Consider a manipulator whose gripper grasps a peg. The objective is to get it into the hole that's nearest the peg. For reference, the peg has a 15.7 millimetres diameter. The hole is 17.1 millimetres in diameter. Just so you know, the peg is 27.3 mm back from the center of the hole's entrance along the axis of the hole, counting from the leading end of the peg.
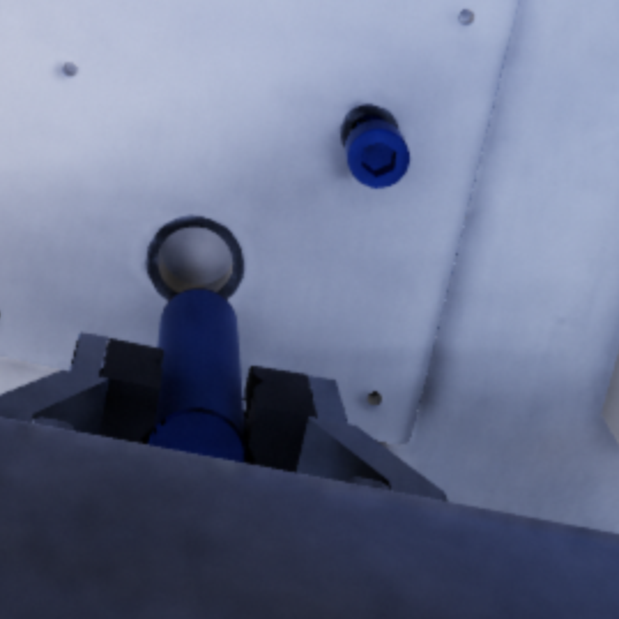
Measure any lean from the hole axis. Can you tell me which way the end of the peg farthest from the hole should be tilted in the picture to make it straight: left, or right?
Left

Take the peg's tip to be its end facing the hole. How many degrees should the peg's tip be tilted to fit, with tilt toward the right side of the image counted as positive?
3.6°

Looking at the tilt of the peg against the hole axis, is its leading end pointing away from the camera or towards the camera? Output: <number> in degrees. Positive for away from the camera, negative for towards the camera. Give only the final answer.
1.8

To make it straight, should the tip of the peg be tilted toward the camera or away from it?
The tip should be tilted 1.8° toward the camera.

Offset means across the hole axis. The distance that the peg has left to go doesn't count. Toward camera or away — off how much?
1.5 mm away from the camera.
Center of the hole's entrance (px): [195, 263]
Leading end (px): [198, 324]
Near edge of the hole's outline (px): [201, 227]
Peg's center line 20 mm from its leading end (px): [197, 369]
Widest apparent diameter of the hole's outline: 76 px
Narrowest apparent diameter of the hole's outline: 71 px
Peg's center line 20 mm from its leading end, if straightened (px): [190, 371]
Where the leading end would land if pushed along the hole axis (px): [207, 271]
